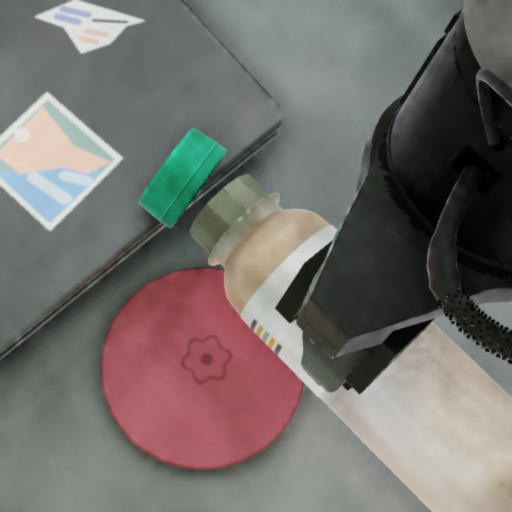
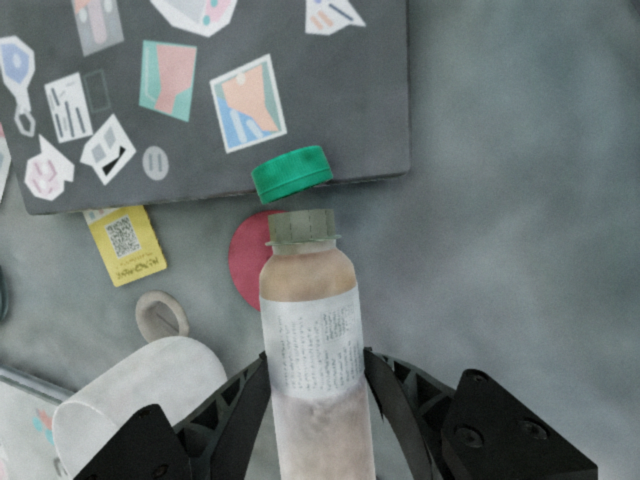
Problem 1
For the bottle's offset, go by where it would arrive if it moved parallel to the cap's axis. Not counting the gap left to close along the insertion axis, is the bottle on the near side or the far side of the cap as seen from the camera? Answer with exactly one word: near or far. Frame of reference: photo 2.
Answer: near

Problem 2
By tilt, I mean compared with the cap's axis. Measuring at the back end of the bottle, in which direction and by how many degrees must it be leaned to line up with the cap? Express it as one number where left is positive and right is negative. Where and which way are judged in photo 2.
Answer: -15°

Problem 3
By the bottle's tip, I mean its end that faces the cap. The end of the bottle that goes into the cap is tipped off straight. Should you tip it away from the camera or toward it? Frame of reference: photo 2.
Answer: toward

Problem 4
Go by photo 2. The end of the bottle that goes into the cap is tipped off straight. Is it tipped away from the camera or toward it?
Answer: away

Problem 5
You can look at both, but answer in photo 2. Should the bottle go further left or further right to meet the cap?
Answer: right

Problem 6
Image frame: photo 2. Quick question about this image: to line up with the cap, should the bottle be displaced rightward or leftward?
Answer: It should be displaced rightward.
